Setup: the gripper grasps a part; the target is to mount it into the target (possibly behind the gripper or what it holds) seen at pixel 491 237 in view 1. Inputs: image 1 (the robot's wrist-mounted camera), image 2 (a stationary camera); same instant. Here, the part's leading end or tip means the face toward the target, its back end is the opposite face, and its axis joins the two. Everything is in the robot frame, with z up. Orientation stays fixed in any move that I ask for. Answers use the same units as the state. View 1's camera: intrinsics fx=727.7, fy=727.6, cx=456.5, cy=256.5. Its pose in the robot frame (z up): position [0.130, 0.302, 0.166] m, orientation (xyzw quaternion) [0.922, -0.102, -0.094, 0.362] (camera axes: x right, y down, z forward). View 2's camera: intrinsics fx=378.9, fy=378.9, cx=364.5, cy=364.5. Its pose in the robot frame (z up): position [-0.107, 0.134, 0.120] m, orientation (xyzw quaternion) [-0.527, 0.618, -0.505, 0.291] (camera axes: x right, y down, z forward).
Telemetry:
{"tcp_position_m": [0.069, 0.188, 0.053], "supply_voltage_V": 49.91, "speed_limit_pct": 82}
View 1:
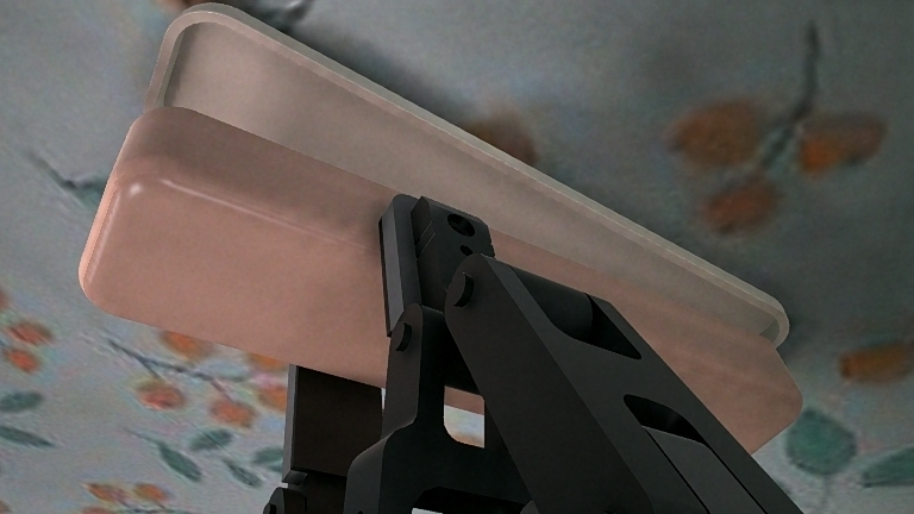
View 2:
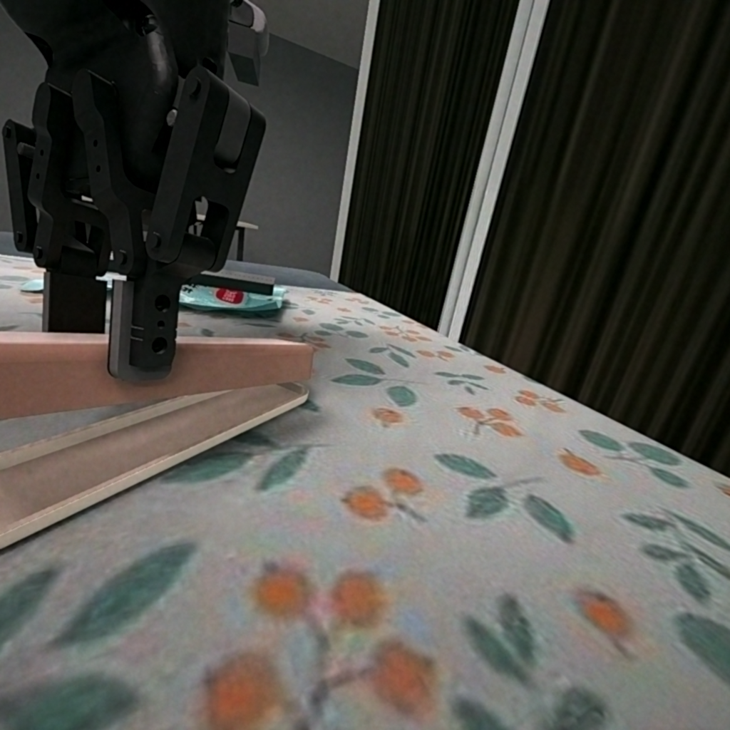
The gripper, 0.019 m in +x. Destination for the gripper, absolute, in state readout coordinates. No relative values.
[0.088, 0.188, 0.053]
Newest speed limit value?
82%
